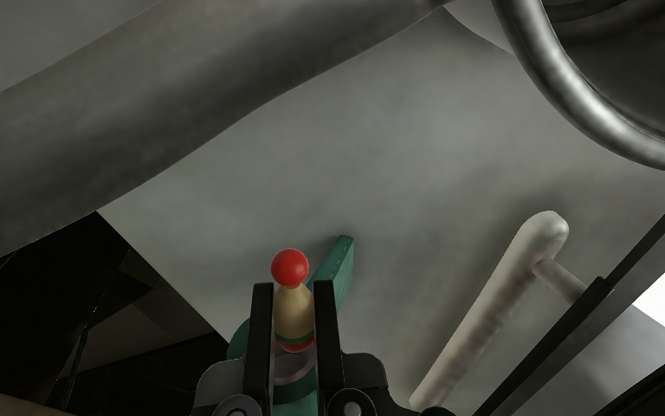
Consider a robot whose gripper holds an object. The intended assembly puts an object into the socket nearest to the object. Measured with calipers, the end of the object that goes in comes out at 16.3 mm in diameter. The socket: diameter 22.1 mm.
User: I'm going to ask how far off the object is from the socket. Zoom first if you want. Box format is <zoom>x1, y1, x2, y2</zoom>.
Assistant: <zoom>210, 236, 390, 416</zoom>
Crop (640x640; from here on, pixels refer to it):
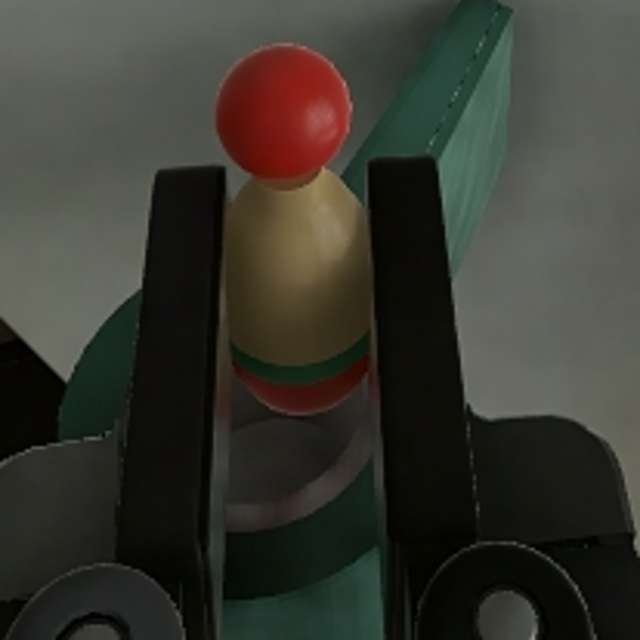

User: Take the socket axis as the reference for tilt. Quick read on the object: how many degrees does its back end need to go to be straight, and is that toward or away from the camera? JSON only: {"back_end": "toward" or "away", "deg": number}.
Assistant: {"back_end": "toward", "deg": 2}

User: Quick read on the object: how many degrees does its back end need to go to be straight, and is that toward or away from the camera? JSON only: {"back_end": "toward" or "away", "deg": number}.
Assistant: {"back_end": "toward", "deg": 2}
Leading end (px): (306,363)
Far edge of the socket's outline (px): (246,308)
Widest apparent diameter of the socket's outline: 222 px
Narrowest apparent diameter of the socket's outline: 191 px
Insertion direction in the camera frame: [-0.01, 0.81, 0.59]
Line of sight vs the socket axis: 32 deg
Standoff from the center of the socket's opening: 4.8 mm
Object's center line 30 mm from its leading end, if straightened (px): (286,164)
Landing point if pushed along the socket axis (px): (309,389)
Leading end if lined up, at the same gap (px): (252,371)
